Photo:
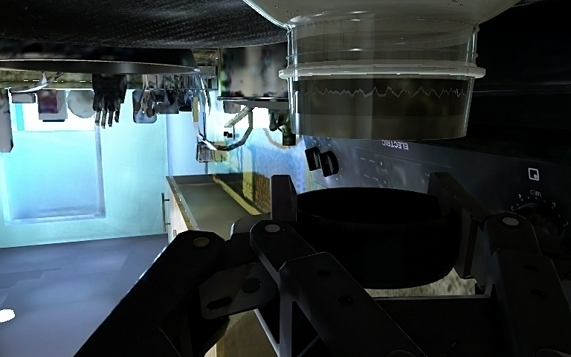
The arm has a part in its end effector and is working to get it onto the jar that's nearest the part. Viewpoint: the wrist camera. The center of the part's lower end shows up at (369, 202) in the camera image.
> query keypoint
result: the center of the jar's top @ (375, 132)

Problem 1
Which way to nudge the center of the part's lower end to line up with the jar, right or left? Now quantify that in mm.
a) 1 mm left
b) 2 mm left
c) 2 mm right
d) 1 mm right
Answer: d
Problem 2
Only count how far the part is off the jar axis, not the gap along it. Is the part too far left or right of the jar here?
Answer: left
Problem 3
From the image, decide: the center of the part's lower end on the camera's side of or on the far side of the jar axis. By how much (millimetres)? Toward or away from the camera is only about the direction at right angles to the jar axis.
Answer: Hard to tell from this view: somewhere between 13 mm to the far side and 30 mm to the far side. I'd look again from closer, or from another side.
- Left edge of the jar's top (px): (291, 131)
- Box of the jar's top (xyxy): [291, 127, 466, 140]
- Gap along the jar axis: 25 mm
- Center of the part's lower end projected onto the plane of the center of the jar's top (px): (372, 128)
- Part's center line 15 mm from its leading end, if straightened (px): (368, 245)
